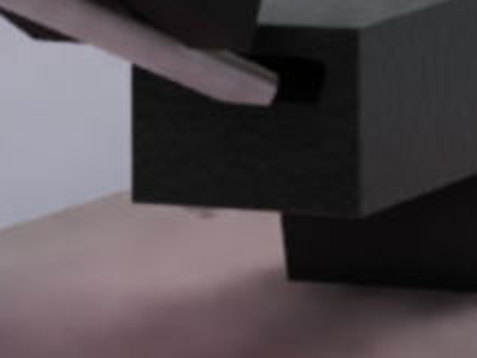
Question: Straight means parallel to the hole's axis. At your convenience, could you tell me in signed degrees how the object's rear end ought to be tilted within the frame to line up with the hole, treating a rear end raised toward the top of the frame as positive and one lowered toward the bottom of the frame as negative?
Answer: -17°

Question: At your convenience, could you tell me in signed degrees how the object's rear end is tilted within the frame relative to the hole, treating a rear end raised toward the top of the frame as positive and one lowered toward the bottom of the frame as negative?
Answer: +17°

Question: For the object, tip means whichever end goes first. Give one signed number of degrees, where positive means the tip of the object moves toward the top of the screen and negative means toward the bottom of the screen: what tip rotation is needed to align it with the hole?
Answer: 17

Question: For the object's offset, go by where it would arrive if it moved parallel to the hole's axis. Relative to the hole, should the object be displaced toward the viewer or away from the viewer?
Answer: Toward the viewer

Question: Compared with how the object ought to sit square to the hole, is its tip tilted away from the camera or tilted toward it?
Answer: Away from the camera

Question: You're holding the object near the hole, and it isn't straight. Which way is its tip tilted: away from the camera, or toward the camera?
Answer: away

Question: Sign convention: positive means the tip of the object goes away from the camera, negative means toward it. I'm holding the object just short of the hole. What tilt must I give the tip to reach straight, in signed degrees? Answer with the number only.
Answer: -5
